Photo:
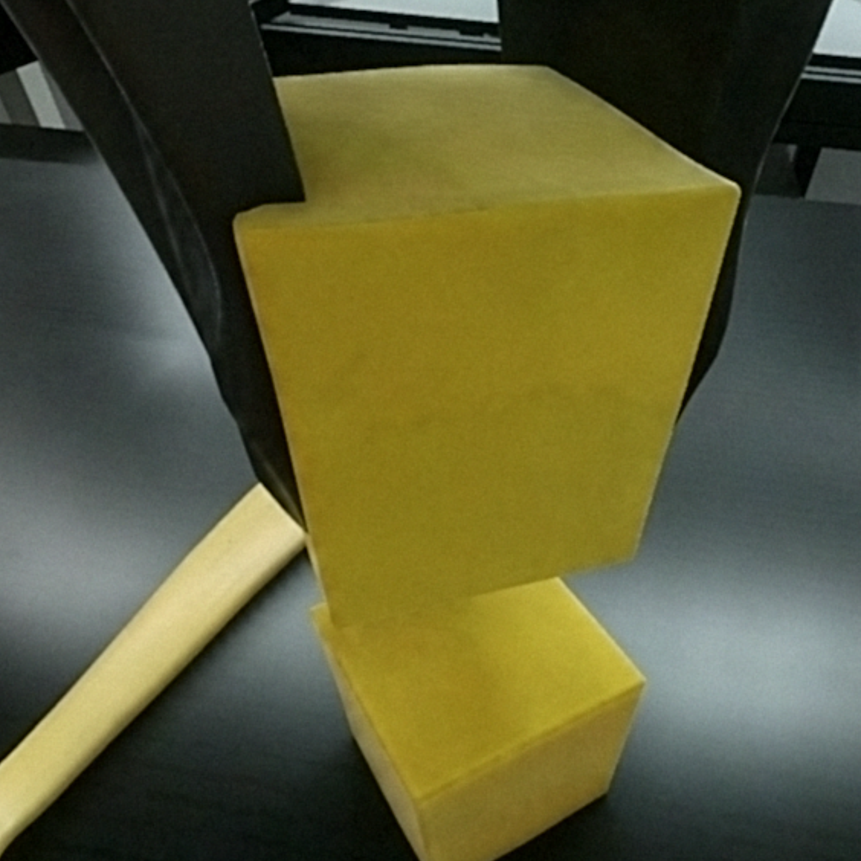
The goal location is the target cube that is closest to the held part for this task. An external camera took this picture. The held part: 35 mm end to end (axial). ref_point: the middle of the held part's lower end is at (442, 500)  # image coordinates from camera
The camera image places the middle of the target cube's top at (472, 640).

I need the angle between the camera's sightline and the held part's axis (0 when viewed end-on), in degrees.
52
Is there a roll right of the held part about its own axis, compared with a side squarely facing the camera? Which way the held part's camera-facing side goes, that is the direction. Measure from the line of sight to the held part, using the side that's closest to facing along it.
yes
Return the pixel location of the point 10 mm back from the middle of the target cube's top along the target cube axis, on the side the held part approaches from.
(472, 587)
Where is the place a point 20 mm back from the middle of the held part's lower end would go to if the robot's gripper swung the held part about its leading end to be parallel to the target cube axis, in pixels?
(432, 326)
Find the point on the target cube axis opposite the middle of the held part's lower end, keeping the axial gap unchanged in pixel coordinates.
(471, 544)
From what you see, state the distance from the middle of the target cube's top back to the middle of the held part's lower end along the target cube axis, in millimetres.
16.9
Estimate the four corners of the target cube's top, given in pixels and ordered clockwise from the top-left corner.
(305, 603), (516, 524), (653, 680), (411, 801)
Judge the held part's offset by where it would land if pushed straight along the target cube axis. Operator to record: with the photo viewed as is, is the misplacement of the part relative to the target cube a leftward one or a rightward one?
Leftward
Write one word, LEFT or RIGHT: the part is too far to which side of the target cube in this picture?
LEFT
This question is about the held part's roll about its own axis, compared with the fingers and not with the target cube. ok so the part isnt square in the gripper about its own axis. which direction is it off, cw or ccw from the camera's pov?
cw
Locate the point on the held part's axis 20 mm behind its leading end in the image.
(436, 325)
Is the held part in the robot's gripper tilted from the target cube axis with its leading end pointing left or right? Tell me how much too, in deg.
1° left
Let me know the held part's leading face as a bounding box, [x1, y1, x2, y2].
[274, 405, 635, 636]
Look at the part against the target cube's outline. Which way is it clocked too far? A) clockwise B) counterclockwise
A
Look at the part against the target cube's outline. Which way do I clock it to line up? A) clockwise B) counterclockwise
B
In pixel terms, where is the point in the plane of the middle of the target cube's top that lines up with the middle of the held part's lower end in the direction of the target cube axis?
(447, 598)
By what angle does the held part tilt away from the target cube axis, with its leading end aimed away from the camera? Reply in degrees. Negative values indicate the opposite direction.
-1
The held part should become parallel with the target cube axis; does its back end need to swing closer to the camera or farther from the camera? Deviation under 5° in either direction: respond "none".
none
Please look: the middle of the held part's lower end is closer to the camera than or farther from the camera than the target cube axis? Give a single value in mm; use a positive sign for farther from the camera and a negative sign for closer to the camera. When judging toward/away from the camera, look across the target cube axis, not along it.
7.8
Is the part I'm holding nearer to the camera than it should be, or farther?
It's farther than it should be.
